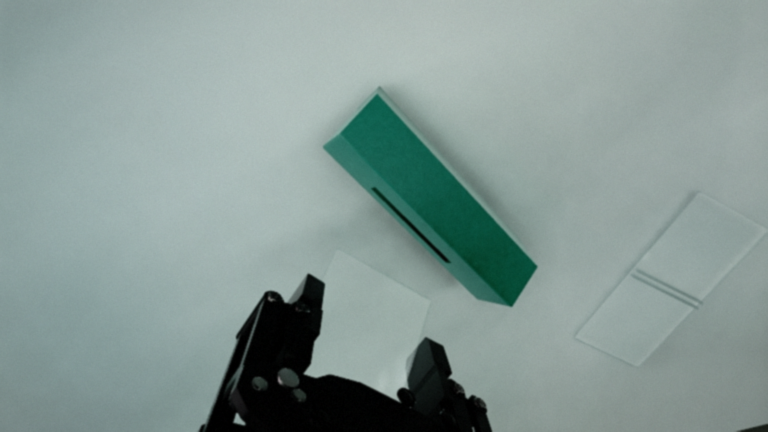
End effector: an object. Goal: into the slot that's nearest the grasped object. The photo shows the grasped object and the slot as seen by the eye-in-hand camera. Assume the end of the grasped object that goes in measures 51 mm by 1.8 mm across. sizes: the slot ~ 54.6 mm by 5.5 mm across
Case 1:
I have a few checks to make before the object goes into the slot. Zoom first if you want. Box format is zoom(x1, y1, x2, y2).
zoom(210, 82, 560, 432)
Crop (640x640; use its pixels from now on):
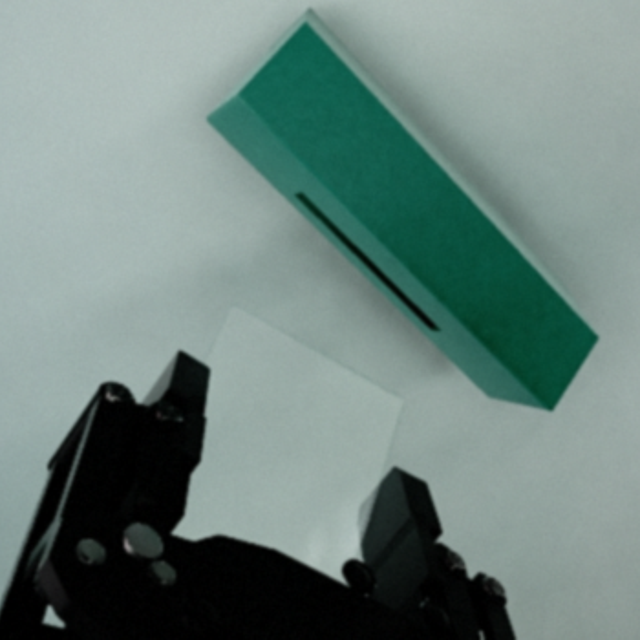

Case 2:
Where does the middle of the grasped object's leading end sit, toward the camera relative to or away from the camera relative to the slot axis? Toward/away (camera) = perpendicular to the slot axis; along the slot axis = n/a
toward

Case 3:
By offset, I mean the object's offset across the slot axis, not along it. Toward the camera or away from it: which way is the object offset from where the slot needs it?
Toward

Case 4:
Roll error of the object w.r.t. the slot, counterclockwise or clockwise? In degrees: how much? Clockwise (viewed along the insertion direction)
counterclockwise, 7°

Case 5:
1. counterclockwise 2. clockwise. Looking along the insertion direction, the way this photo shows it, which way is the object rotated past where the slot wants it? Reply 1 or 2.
1

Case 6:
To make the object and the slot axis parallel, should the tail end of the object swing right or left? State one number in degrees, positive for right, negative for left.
-15

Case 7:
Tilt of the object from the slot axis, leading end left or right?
left

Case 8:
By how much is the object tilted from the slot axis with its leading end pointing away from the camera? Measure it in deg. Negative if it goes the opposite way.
13

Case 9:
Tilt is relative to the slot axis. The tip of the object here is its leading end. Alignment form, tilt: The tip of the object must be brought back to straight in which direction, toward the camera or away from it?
The tip must be brought back 13° toward the camera.

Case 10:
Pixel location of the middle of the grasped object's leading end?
[322, 352]

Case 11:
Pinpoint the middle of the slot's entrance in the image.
[369, 264]

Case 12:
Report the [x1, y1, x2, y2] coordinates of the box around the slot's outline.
[293, 192, 442, 331]

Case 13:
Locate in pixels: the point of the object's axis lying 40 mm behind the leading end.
[261, 511]

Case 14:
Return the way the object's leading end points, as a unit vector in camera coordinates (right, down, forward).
[0.33, -0.79, 0.51]

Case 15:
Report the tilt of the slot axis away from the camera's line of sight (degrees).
71°

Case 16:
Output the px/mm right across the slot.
3.8

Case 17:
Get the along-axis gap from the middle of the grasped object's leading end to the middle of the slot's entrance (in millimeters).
28 mm

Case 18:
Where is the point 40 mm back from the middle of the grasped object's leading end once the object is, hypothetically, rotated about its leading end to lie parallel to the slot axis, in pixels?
[216, 488]

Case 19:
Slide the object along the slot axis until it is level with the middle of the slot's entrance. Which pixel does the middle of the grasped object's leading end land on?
[388, 266]
